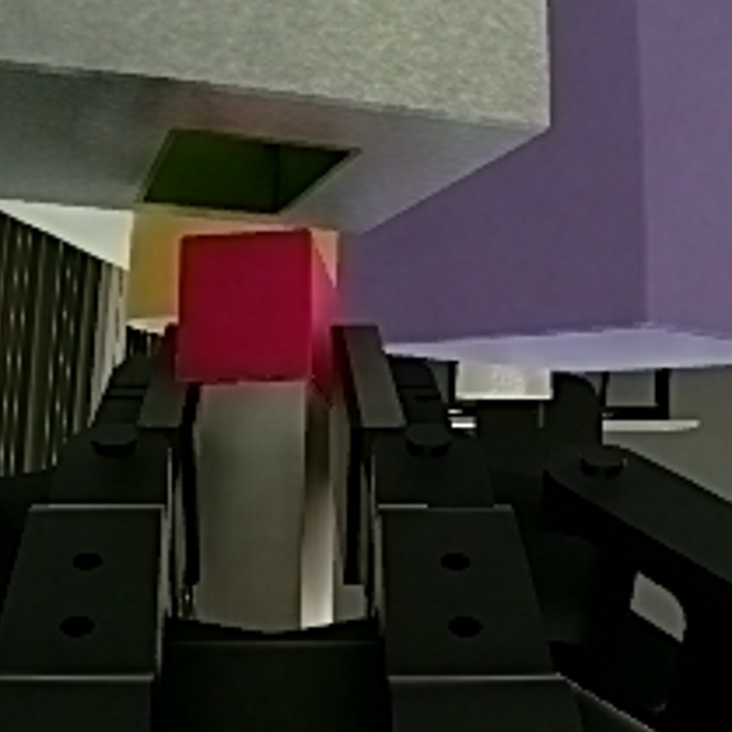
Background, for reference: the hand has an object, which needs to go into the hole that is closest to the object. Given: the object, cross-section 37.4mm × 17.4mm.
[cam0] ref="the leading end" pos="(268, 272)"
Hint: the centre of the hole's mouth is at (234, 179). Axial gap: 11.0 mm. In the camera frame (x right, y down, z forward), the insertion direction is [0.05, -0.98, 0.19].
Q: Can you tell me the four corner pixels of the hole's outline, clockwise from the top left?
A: (178, 132), (352, 151), (275, 214), (141, 201)

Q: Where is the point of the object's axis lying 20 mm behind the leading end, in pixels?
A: (269, 408)

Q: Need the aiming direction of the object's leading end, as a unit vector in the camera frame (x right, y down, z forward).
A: [-0.01, -0.94, 0.33]

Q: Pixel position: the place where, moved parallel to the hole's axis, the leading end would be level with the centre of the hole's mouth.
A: (272, 198)

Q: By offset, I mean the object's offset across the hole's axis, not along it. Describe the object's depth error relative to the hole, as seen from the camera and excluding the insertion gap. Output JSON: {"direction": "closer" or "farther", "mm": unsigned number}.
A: {"direction": "farther", "mm": 11}

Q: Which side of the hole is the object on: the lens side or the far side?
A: the far side

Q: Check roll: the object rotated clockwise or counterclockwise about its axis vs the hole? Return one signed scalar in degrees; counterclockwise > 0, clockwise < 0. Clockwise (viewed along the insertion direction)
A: 23

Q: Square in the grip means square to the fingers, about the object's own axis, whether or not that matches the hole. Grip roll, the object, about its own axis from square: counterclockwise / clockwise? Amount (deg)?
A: 10° counterclockwise

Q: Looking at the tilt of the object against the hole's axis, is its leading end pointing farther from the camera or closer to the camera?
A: Farther

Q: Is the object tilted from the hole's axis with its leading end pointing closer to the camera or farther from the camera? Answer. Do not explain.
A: Farther

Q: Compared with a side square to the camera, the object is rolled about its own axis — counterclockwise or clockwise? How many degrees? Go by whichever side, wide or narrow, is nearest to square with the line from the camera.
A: 10° counterclockwise

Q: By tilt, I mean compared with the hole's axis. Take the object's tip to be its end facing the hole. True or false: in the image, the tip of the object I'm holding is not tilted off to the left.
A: False
